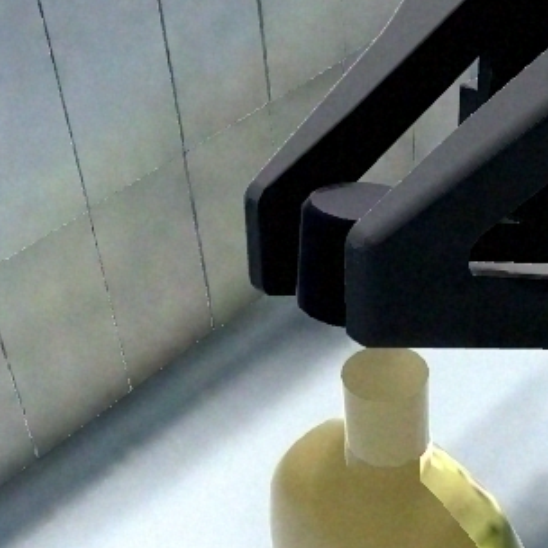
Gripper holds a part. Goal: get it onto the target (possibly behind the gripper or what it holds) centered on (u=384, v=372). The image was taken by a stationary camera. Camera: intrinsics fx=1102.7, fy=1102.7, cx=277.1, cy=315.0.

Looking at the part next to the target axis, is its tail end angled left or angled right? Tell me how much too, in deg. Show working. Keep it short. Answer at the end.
Bottom at (355, 305)
10 mm back along its center line: (362, 231)
If it were straight, that would be at (351, 238)
The difference has a component of 11.2 px right
At about 8.29 px/mm, that's 11.2 / 8.29 = 1.4 mm
Its tail end leans asin(1.4 / 10) = 8° that way, so its bottom points left
Answer: Right, 8°

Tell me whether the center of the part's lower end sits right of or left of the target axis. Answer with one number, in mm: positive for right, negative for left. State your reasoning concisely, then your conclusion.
Bottom at (355, 305), target at (384, 372)
Gap along the axis ≈ 10.7 mm
Pushed straight on, it lands at (360, 369)
Its miss has a component of 24.0 px left
Scale that way ≈ 7.65 px/mm
Offset = 24.0 / 7.65 = 3.1 mm
Answer: -3.1

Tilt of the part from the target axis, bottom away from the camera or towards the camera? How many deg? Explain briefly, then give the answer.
If it were straight, the part would be seen about 53° from end-on
It's seen about 64° from end-on
Its tail end leans 64 - 53 = 11° away from the camera, so its bottom points towards the camera
Answer: Towards, 11°
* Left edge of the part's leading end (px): (295, 301)
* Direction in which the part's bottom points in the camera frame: [-0.04, 0.89, 0.45]
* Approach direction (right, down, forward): [0.10, 0.79, 0.61]
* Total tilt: 13°
